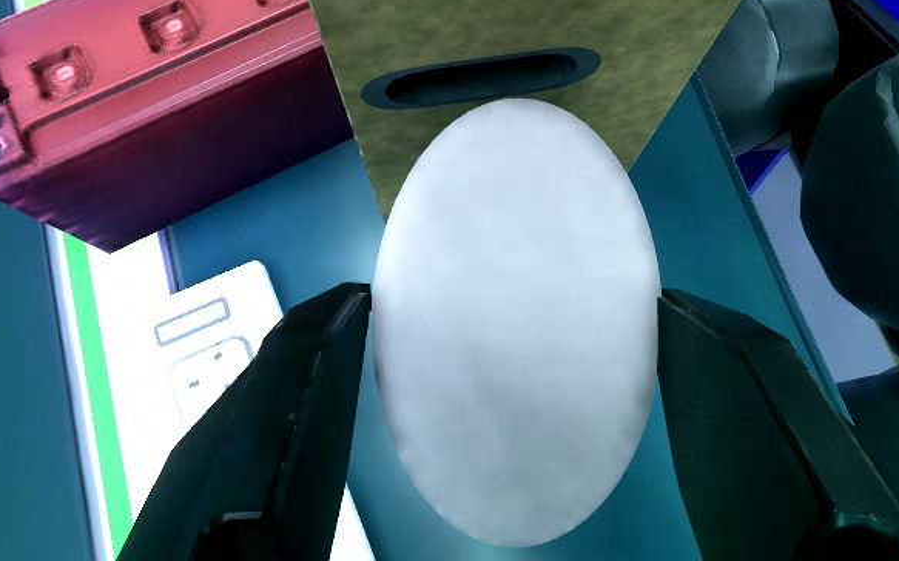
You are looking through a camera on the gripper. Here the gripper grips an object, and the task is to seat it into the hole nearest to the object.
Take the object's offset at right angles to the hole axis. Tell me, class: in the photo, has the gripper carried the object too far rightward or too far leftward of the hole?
It has carried it too far rightward.
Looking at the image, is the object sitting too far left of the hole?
No
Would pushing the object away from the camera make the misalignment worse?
No
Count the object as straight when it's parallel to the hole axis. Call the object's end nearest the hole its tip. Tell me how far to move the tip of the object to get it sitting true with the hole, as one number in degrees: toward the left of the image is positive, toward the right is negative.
12°
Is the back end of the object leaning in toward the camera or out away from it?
away
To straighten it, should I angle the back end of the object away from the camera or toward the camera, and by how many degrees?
Toward the camera, 4 degrees
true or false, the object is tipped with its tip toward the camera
true
